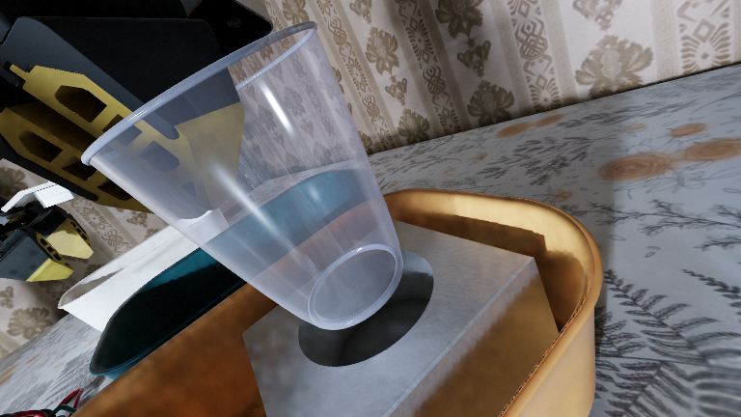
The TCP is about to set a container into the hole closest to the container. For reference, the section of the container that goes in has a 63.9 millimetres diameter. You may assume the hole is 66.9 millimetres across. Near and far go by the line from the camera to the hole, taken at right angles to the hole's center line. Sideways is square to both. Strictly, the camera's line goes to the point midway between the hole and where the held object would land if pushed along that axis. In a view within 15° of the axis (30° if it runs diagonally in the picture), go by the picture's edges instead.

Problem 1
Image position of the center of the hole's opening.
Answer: (363, 298)
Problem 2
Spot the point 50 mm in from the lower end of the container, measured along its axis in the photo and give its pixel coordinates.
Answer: (291, 198)
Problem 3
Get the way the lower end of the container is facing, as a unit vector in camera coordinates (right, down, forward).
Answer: [0.48, 0.77, 0.42]
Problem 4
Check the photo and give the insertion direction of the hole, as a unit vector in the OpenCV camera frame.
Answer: [0.44, 0.82, 0.37]
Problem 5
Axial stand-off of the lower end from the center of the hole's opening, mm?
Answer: 5.8 mm
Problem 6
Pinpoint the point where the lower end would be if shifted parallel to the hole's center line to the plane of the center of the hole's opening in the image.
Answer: (361, 292)
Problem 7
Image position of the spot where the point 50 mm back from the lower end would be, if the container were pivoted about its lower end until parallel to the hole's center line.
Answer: (298, 192)
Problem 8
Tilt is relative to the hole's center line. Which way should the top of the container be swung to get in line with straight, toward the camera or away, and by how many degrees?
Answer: Away from the camera, 3°
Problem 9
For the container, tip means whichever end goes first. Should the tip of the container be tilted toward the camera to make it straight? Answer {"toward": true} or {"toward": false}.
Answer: {"toward": true}
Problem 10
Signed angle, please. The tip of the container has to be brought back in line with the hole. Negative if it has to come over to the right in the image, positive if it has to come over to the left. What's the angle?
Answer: 4°
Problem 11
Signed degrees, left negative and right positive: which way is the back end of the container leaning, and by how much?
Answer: -4°
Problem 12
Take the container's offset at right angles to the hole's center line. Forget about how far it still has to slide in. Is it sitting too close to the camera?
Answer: No
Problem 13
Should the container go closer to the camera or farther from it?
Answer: Closer
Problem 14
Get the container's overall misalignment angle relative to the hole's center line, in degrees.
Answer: 5 degrees
